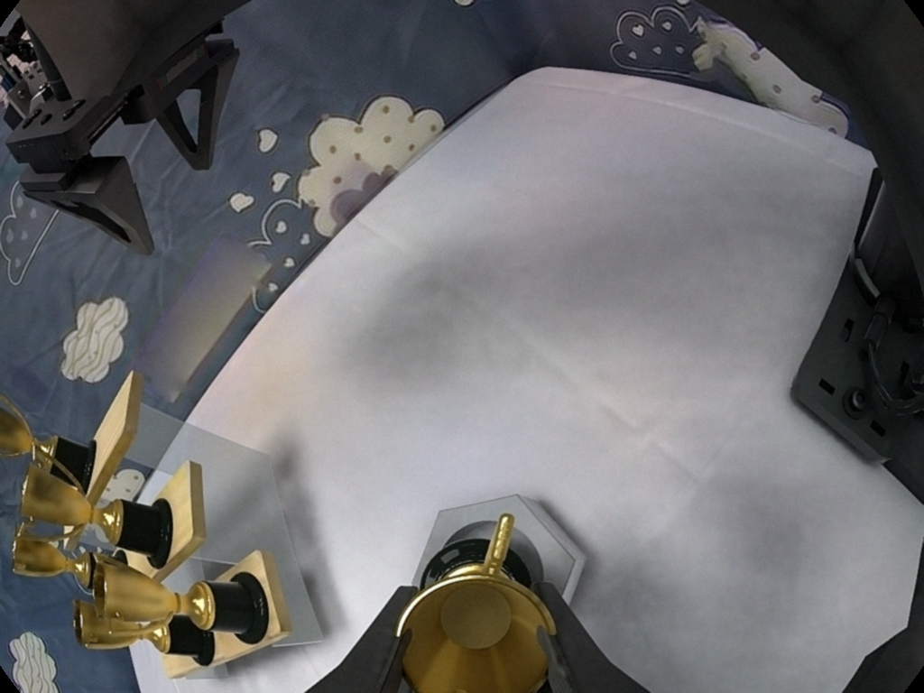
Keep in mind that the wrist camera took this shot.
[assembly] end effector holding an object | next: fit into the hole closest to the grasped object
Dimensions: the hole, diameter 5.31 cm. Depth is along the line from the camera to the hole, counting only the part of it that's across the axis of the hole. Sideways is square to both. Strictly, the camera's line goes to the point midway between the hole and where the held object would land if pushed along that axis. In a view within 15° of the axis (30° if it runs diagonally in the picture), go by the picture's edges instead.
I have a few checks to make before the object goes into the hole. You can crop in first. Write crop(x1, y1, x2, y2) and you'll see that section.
crop(170, 213, 650, 693)
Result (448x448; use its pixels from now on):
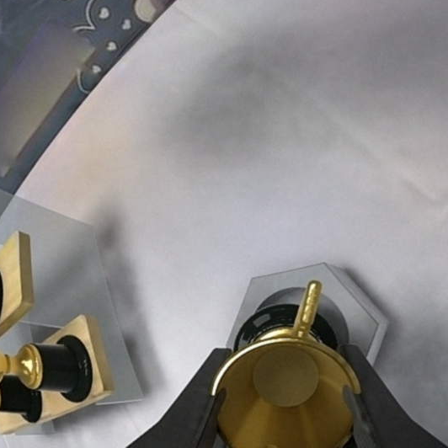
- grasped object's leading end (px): [286, 353]
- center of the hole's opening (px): [295, 338]
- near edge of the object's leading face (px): [337, 339]
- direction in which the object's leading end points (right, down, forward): [0.04, 0.49, 0.87]
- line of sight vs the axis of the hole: 24 degrees
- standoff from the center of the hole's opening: 11.5 mm
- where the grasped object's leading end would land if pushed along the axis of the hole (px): [296, 351]
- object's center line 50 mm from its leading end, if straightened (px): [224, 365]

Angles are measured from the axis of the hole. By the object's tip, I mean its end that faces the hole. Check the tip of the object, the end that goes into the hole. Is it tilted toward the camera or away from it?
Away from it

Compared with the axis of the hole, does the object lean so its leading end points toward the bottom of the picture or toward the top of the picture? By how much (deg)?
up, 6 degrees

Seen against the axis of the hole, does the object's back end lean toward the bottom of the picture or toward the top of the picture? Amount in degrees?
down, 6 degrees
